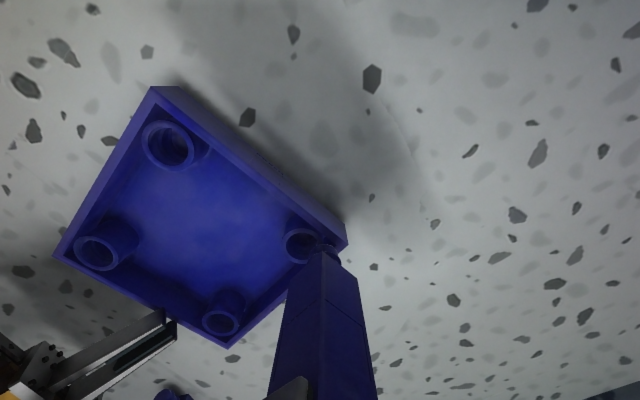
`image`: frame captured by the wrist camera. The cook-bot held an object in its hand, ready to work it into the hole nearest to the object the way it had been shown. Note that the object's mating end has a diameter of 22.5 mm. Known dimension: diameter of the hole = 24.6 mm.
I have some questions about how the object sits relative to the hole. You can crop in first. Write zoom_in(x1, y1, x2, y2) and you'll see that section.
zoom_in(230, 190, 410, 370)
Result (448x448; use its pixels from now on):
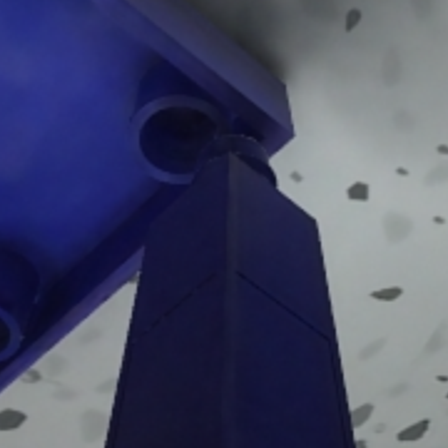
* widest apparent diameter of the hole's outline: 81 px
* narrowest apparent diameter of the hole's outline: 67 px
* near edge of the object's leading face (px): (235, 132)
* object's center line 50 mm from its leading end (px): (231, 297)
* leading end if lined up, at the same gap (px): (177, 164)

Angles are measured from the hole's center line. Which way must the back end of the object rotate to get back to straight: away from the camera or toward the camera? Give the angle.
Away from the camera, 2°

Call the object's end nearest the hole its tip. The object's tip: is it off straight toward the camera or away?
Away, by 2°.
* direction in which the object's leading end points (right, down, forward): [0.02, -0.37, 0.93]

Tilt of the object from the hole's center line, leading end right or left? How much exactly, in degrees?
right, 2°

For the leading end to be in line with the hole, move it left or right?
left

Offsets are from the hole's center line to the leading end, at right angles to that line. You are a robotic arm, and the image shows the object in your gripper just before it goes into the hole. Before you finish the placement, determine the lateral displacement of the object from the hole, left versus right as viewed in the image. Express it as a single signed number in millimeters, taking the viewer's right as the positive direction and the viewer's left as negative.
+16.3 mm
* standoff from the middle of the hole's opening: 11.8 mm
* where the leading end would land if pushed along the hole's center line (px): (233, 139)
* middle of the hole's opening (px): (179, 141)
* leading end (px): (233, 163)
